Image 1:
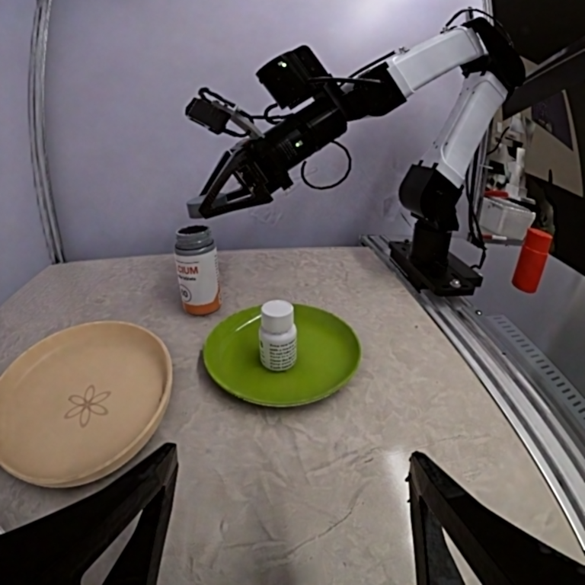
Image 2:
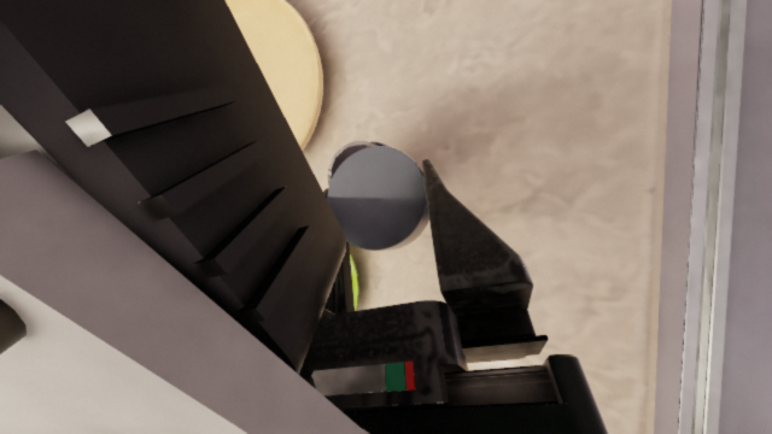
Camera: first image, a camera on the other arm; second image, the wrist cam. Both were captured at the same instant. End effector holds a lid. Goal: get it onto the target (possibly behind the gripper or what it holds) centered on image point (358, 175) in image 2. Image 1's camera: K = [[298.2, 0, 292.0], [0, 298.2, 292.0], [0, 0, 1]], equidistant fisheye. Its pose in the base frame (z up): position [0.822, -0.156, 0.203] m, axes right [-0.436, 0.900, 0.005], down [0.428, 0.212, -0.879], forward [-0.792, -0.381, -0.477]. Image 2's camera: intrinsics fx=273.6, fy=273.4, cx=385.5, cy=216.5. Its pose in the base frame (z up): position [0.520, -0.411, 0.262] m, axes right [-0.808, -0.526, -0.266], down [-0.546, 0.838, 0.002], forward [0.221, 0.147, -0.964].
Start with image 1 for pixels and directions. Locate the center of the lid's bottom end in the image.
(208, 212)

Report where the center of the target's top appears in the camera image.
(192, 229)

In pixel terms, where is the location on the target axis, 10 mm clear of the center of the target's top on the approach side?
(191, 221)

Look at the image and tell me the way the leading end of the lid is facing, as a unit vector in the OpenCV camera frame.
[0.10, 0.85, 0.52]

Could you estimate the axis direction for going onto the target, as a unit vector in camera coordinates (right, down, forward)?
[0.00, 0.88, 0.48]

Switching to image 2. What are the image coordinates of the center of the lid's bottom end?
(385, 203)

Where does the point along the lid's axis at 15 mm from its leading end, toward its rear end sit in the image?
(375, 198)

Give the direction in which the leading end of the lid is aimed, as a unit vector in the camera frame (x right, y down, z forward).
[0.30, 0.11, 0.95]

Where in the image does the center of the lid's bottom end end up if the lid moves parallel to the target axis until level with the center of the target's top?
(392, 204)

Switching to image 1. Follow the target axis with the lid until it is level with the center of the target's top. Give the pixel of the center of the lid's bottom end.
(209, 223)

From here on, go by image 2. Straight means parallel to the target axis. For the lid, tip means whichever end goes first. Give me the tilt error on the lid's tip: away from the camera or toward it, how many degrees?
Toward the camera, 4°

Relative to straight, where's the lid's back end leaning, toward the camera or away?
It's leaning away from the camera.

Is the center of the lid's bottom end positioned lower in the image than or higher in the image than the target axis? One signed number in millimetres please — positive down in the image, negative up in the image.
10.3

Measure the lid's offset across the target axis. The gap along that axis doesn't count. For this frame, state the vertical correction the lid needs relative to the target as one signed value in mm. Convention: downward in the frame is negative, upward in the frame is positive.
+10.3 mm

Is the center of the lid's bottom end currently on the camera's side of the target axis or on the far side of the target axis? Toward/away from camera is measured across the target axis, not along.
camera's side

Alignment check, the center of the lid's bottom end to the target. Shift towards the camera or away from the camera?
away

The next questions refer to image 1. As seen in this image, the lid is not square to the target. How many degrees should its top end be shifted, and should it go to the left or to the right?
7 degrees, to the right

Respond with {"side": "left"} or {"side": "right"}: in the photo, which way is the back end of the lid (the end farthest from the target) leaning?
{"side": "left"}
